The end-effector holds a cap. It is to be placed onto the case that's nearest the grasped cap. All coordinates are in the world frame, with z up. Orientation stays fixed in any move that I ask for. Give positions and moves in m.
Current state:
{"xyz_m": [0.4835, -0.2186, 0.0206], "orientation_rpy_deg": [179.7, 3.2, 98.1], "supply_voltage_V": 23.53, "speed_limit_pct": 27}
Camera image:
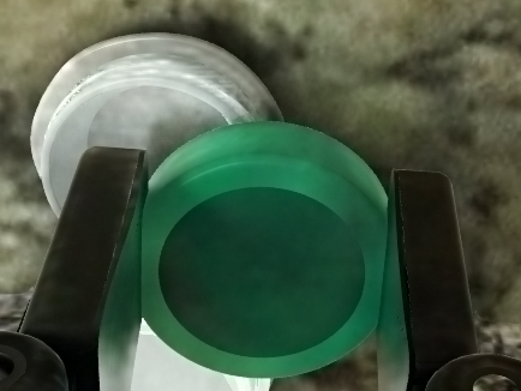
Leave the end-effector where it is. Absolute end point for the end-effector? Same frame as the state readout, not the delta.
[0.4835, -0.2186, 0.0206]

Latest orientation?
[179.7, 3.2, 98.1]
